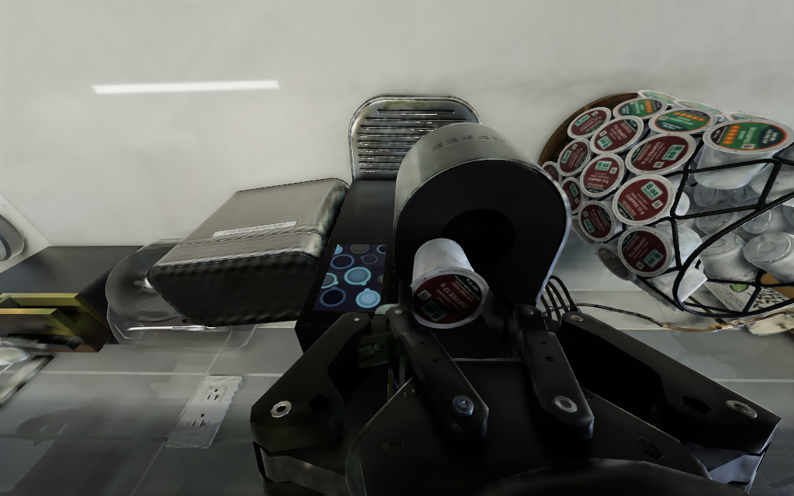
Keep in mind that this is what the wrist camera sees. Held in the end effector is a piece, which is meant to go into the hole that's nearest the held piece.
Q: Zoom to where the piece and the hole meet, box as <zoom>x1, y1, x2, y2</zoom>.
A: <zoom>300, 120, 580, 400</zoom>
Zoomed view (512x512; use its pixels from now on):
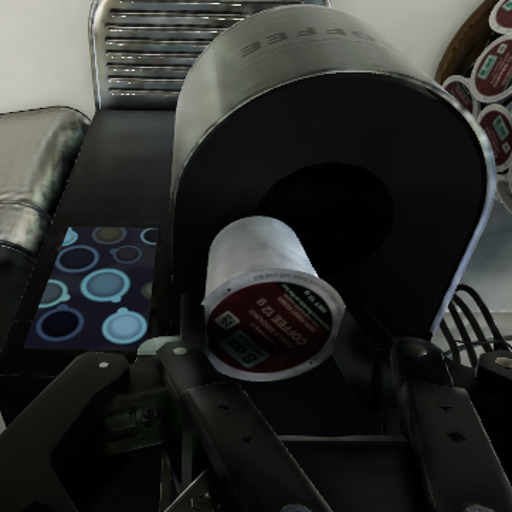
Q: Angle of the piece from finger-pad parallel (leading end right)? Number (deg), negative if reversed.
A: 1
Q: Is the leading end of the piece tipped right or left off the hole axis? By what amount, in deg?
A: left, 1°
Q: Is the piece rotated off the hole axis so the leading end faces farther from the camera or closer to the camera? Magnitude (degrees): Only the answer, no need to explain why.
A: farther, 3°
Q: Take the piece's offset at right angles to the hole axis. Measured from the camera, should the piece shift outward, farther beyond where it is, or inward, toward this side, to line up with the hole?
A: Inward
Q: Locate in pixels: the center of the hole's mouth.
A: (321, 223)
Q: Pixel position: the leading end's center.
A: (253, 251)
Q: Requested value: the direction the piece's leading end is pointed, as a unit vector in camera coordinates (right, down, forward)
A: [0.02, -0.55, 0.84]
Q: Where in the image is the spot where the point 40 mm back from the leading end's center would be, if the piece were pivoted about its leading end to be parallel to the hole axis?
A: (265, 325)
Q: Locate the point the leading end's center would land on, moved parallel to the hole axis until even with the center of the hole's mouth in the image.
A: (252, 244)
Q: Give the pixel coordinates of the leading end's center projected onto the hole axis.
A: (324, 230)
